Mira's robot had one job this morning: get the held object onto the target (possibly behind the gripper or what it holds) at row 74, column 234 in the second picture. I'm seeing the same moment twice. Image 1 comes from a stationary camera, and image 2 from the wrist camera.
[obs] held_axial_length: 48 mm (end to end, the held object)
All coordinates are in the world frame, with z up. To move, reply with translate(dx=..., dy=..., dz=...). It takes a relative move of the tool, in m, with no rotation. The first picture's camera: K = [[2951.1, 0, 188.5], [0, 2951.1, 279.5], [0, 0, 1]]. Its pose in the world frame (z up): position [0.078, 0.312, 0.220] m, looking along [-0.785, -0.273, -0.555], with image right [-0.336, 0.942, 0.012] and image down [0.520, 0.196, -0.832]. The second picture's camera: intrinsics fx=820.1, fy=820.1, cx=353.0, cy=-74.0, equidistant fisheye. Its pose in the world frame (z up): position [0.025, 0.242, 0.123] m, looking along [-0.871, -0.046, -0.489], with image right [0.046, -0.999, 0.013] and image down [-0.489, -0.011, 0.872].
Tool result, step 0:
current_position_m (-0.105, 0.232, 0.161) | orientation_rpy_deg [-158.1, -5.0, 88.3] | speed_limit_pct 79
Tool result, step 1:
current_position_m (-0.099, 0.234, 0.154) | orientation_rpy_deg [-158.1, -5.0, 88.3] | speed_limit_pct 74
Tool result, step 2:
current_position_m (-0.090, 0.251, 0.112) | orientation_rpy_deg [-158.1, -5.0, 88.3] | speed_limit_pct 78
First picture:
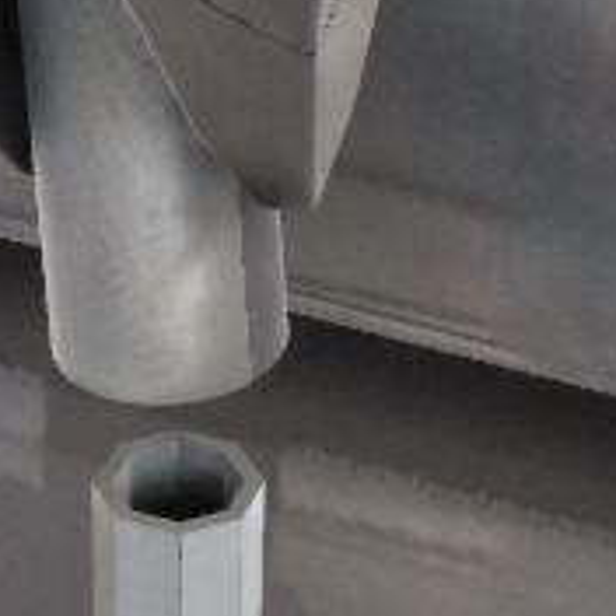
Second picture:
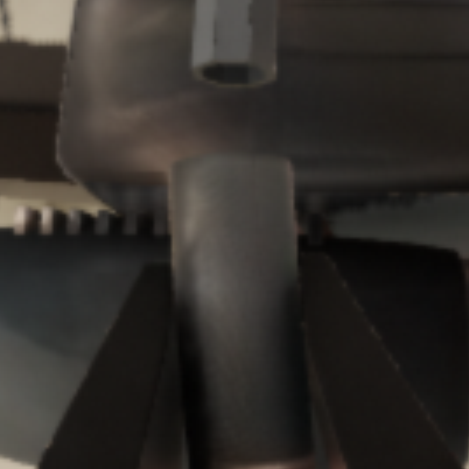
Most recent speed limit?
78%
